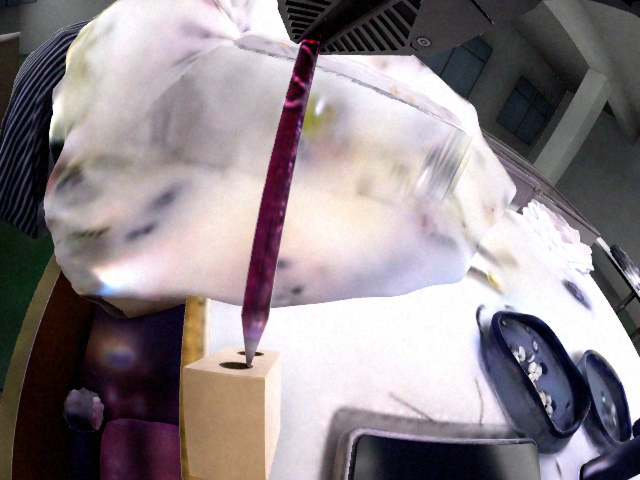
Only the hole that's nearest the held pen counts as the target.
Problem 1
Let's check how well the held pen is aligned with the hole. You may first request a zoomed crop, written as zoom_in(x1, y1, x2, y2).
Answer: zoom_in(180, 290, 290, 400)
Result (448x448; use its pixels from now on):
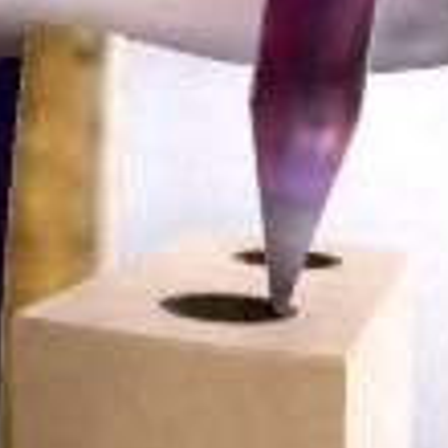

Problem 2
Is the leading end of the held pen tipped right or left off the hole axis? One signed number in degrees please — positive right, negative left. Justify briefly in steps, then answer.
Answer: Leading end at [278, 310]
10 mm back along its center line: [295, 177]
If it were straight, that would be at [282, 175]
The difference has a component of 13.4 px right
At about 14.0 px/mm, that's 13.4 / 14.0 = 1.0 mm
Its tail end leans asin(1.0 / 10) = 6° that way, so its leading end points left
=> -6

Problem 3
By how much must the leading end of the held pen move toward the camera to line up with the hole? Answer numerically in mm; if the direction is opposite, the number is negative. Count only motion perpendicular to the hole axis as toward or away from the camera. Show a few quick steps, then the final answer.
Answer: Leading end at [278, 310], hole at [228, 307]
Gap along the axis ≈ 1.0 mm
Pushed straight in, it lands at [278, 323]
Its miss has a component of 13.4 px toward the camera
Scale that way ≈ 3.11 px/mm
Offset = 13.4 / 3.11 = 4.3 mm
=> -4.3

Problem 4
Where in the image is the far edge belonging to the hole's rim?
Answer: [230, 295]

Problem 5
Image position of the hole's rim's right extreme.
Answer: [287, 310]

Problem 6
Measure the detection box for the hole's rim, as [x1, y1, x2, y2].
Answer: [170, 294, 287, 321]

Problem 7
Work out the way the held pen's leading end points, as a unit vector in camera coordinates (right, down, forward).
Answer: [-0.13, 0.97, -0.22]

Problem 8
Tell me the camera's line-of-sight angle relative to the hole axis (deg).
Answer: 77
